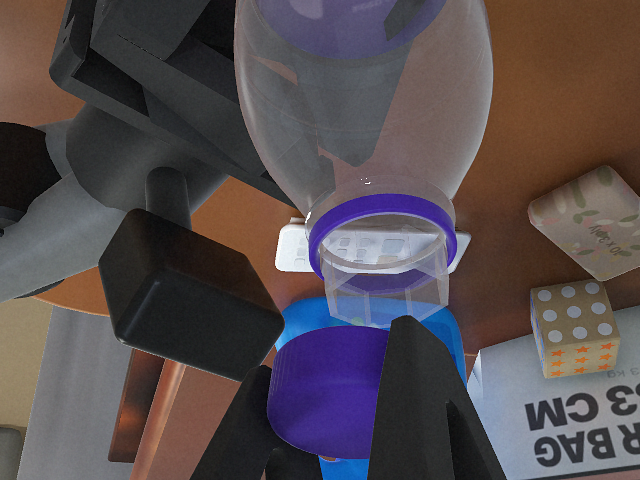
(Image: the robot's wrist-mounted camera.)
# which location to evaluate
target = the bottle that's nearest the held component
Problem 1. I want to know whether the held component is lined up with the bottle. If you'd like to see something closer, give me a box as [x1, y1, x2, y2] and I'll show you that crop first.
[160, 100, 540, 480]
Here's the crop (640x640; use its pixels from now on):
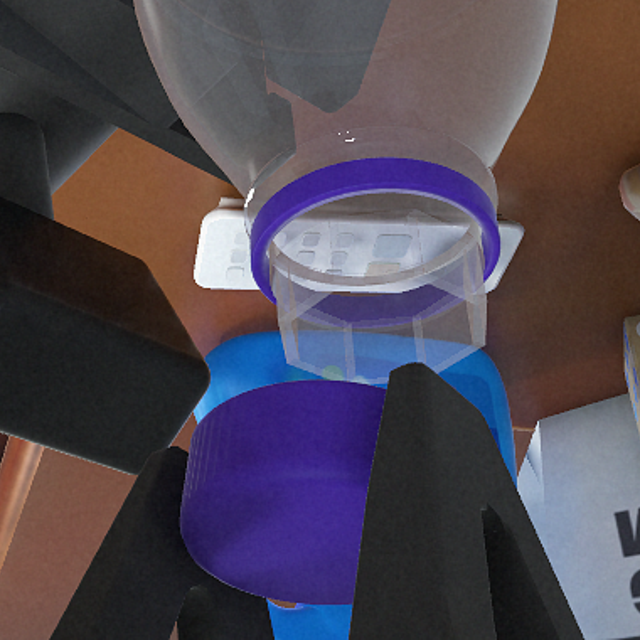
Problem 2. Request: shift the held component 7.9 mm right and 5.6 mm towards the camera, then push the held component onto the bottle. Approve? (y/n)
No. Swing the held component's rear end 4 degrees right and 5 degrees away from the camera, pivoting on its leading end. Then make that move, and guide it straight on.
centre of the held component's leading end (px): (323, 454)
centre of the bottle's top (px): (384, 333)
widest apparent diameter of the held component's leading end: 269 px
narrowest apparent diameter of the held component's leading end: 141 px
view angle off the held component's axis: 59 degrees
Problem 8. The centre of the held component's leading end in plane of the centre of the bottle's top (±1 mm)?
no
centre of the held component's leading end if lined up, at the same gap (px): (394, 425)
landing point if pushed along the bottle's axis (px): (317, 364)
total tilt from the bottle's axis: 7 degrees
